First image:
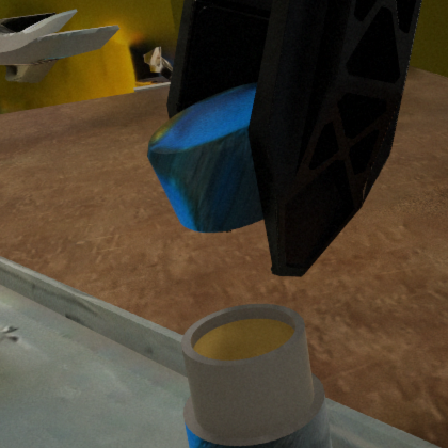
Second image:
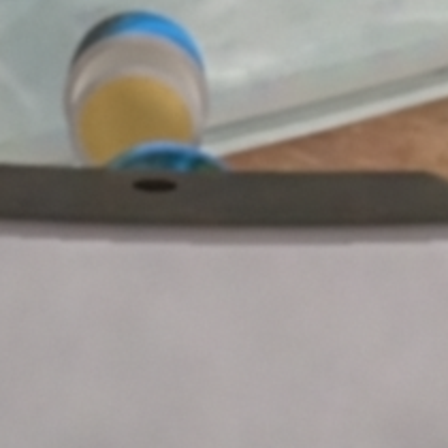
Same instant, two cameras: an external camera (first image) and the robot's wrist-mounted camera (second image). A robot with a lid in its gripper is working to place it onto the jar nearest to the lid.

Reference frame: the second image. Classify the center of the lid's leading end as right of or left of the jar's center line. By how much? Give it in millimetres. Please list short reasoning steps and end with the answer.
Leading end at [164, 236], jar at [135, 130]
Gap along the axis ≈ 28.9 mm
Pushed straight on, it lands at [161, 172]
Its miss has a component of 25.8 px right
Scale that way ≈ 4.99 px/mm
Offset = 25.8 / 4.99 = 5.2 mm
Answer: Right, 5.2 mm
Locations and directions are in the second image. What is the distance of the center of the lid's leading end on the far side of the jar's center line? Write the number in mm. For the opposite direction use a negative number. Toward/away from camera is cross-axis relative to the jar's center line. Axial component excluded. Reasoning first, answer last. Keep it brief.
The second image: leading end at [164, 236], jar at [135, 130]
The first image: leading end at [250, 190], jar at [243, 332]
Let g be the gap along the axis, d the offset away from the second image's camera, and s the offset to the right in the second image
s ≈ 5.2 mm
In the second image it looks 18.6 mm out along the axis: 0.35 g + 0.94 d - 0.04 s = 18.6
In the first image it looks 29.6 mm out along the axis: 0.89 g + 0.19 d + 0.42 s = 29.6
Solving: g = 28.8 mm, d = 9.3 mm
Answer: 9.3
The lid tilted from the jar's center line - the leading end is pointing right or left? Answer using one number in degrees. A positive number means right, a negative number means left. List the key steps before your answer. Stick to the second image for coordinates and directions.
Leading end at [164, 236]
10 mm back along its center line: [164, 246]
If it were straight, that would be at [165, 262]
The difference has a component of 0.5 px left
At about 6.08 px/mm, that's 0.5 / 6.08 = 0.1 mm
Its tail end leans asin(0.1 / 10) = 1° that way, so its leading end points right
Answer: 1
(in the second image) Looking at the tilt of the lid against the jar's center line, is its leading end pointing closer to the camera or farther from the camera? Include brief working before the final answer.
If it were straight, the lid would be seen about 27° from end-on
It's seen about 10° from end-on
Its tail end leans 27 - 10 = 17° closer to the camera, so its leading end points farther from the camera
Answer: Farther
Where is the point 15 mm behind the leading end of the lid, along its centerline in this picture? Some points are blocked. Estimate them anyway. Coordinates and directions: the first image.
[223, 130]
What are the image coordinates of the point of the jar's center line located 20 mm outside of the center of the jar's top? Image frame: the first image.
[229, 246]
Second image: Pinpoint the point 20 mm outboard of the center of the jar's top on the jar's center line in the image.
[134, 168]
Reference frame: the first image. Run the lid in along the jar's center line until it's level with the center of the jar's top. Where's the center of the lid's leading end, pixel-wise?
[267, 310]
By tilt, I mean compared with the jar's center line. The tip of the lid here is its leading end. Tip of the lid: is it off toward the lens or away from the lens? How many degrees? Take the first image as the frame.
Away from the lens, 8°
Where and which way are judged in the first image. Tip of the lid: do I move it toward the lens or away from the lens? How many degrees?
Toward the lens, 8°
